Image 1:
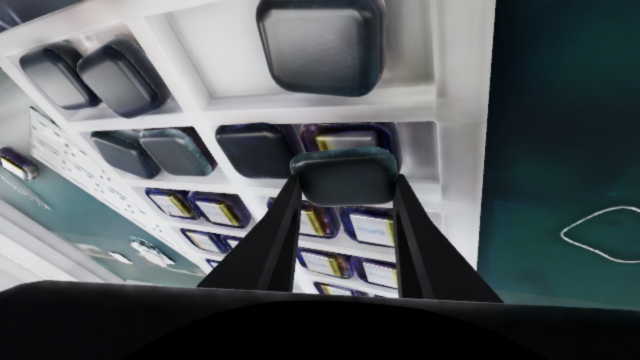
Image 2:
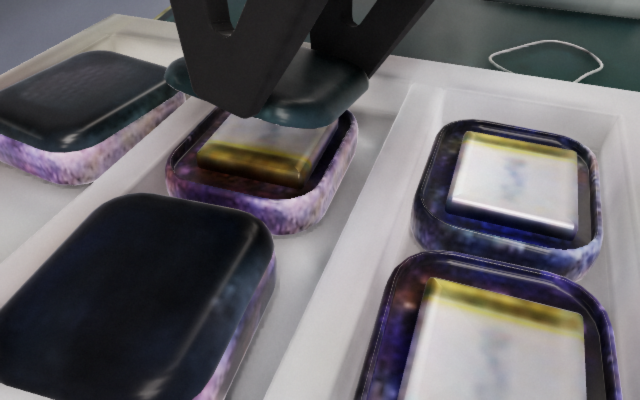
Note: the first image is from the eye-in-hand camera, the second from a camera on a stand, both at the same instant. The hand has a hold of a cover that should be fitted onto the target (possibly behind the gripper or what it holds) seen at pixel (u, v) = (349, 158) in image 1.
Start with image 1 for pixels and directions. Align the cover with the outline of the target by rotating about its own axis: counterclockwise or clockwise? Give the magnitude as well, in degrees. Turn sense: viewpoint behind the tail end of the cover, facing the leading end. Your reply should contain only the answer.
3° counterclockwise
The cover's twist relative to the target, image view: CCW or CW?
CW
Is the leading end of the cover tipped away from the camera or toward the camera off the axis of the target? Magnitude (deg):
1° toward
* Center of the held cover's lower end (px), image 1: (345, 178)
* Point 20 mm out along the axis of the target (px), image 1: (336, 189)
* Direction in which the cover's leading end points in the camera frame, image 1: [0.13, -0.79, 0.60]
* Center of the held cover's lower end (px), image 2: (274, 80)
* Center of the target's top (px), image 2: (270, 130)
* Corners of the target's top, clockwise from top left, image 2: (244, 94), (340, 112), (302, 174), (192, 151)
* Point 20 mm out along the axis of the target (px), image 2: (267, 53)
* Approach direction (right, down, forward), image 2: [-0.02, 0.78, 0.62]
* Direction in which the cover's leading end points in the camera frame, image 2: [-0.20, 0.84, 0.50]
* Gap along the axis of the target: 12.6 mm
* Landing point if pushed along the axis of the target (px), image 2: (276, 127)
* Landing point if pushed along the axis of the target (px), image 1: (353, 159)
